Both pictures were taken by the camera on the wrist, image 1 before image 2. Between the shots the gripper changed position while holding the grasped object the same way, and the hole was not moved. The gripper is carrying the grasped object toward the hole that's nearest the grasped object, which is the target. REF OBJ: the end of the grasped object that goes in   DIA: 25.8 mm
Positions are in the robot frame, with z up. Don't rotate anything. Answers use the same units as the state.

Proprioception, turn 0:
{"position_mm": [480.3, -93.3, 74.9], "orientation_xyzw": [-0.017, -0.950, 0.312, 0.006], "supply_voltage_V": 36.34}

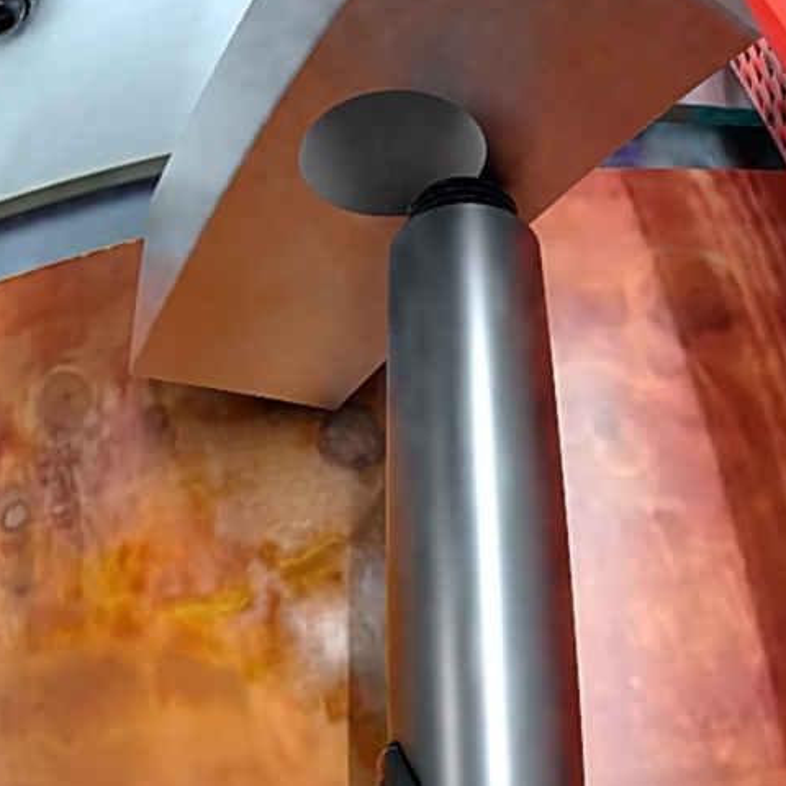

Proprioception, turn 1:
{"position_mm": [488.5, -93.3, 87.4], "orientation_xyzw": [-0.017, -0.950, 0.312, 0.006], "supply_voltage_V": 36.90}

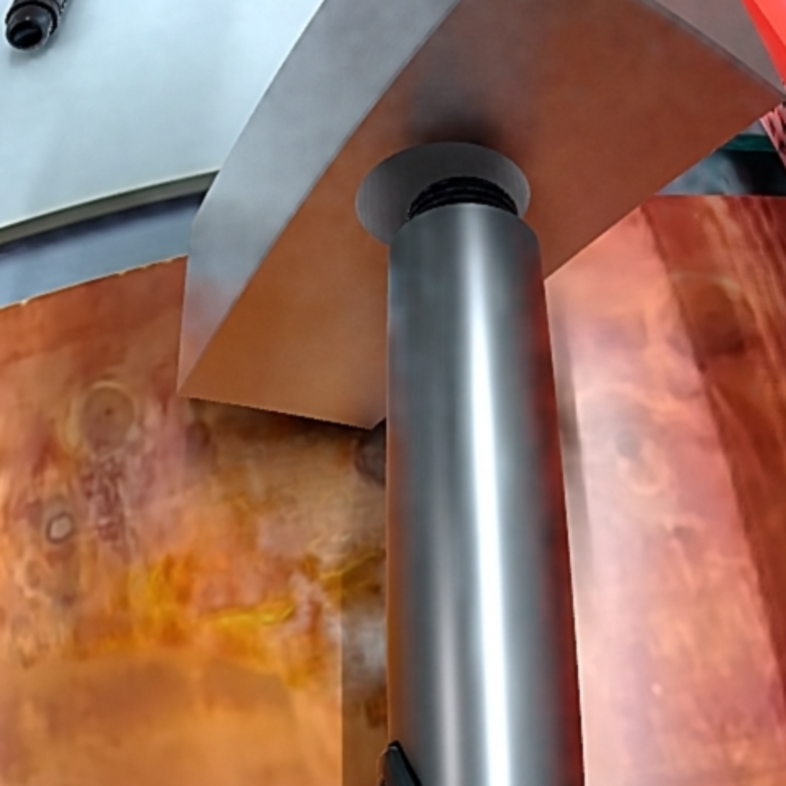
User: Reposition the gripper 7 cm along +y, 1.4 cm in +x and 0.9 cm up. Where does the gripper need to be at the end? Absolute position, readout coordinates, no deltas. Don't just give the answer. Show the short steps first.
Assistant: Now at [488.5, -93.3, 87.4]
Move by [14.0, 70.0, 9.0]
x: 488.5 + 14.0 = 502.5
y: -93.3 + 70.0 = -23.3
z: 87.4 + 9.0 = 96.4
So: [502.5, -23.3, 96.4]
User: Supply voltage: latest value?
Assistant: 36.90 V
